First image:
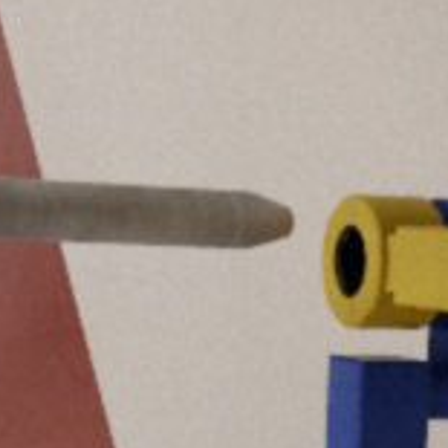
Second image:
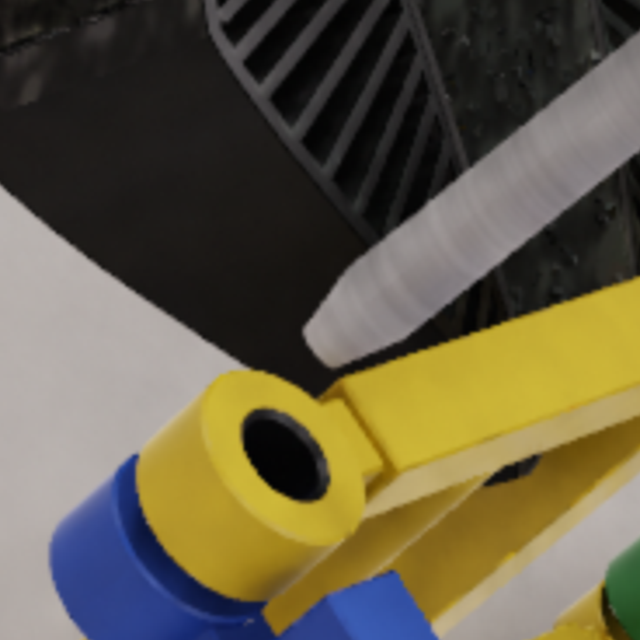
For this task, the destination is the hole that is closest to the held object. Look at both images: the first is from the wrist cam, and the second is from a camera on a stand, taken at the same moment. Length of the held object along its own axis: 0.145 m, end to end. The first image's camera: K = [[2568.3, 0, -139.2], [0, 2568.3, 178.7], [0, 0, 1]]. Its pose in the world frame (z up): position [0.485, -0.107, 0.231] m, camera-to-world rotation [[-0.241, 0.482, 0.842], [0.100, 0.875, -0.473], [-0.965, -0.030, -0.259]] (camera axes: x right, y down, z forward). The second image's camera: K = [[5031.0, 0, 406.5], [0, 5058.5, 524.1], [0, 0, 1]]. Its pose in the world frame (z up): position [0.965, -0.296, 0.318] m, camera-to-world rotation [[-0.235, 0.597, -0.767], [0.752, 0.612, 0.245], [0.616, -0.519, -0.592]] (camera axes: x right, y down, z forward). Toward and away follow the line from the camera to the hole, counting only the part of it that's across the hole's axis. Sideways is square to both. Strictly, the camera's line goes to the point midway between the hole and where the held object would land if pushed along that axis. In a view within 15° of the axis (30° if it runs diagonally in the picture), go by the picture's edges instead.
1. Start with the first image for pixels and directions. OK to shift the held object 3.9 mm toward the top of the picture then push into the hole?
No. That move goes the wrong way. Swing the held object's back end 16° further from the camera, pivoting on its leading end. Move the held object 3.9 mm toward the bottom of the picture. Then push it straight in.
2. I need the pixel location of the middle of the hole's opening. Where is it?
(349, 261)
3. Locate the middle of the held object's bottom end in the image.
(283, 222)
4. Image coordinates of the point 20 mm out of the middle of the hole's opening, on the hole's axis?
(170, 256)
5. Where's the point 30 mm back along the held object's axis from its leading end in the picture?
(46, 210)
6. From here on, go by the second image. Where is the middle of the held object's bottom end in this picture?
(321, 347)
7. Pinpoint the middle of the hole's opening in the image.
(286, 454)
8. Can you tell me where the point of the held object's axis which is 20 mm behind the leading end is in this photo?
(544, 167)
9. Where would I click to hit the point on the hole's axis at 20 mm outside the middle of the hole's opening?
(469, 292)
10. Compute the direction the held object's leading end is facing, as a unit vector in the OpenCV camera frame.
[-0.74, 0.58, 0.35]
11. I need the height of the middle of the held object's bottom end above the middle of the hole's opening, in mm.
7.6 mm
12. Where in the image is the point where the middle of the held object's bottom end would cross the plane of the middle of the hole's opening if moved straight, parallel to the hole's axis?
(253, 407)
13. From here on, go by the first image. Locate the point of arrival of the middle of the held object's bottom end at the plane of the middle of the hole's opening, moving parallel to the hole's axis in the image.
(350, 223)
